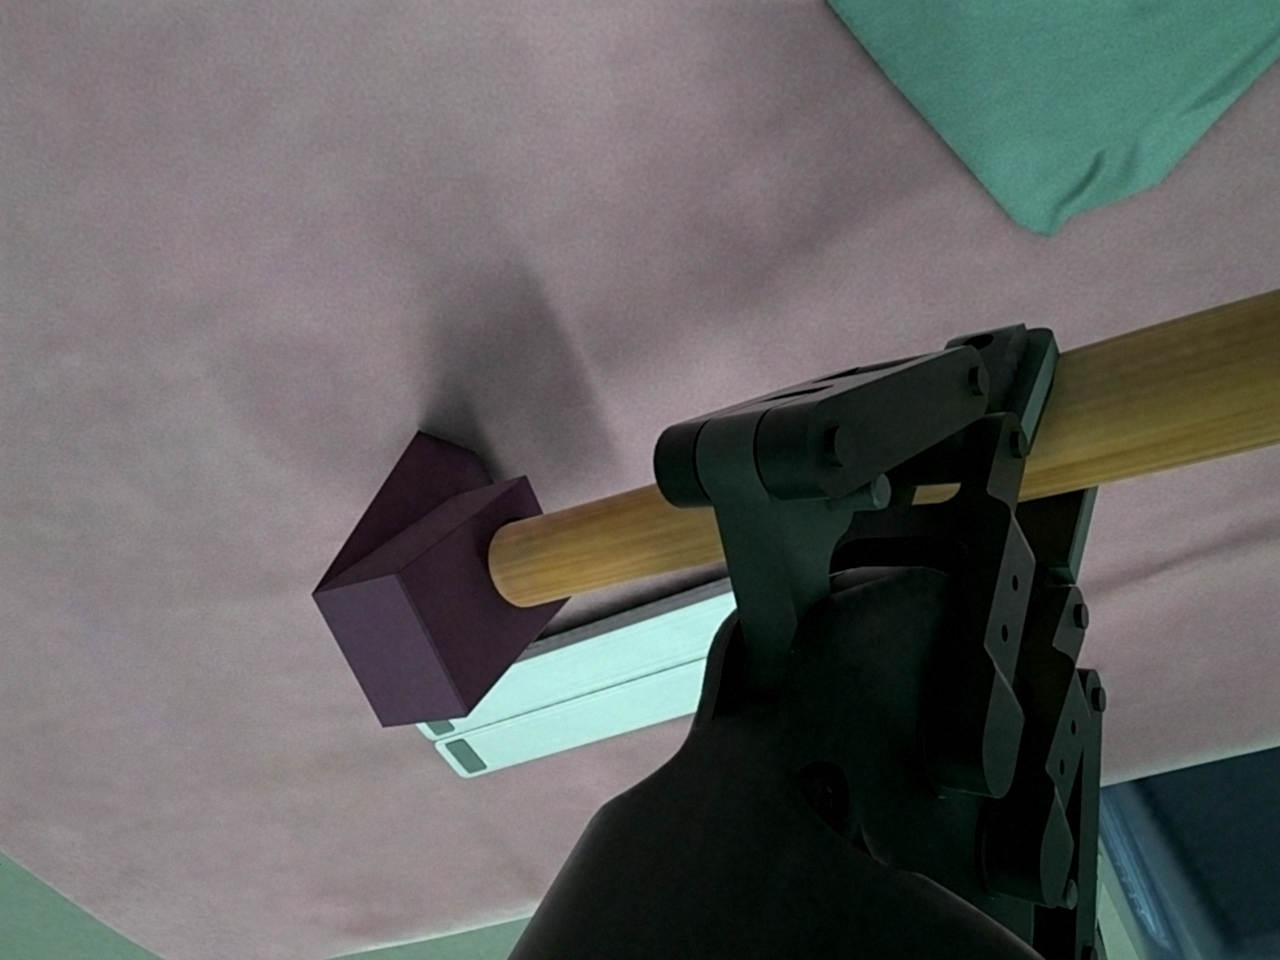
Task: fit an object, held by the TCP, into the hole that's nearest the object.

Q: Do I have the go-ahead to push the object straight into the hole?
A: Not yet. Tilt the object's back end 3° farther from the camera, pivoting on its leading end. Move the object 2.1 mm up in the image and 13.8 mm farther from the camera. Then slide it straight in.
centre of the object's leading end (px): [515, 565]
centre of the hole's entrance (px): [521, 557]
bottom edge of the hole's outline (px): [530, 599]
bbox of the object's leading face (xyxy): [486, 525, 542, 607]
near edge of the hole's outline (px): [495, 563]
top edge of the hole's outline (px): [512, 517]
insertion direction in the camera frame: [-0.86, 0.23, 0.46]
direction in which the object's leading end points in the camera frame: [-0.83, 0.25, 0.50]
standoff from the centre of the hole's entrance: 7.3 mm
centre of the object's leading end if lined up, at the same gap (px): [538, 553]
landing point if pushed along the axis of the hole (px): [497, 570]
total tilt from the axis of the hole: 3°
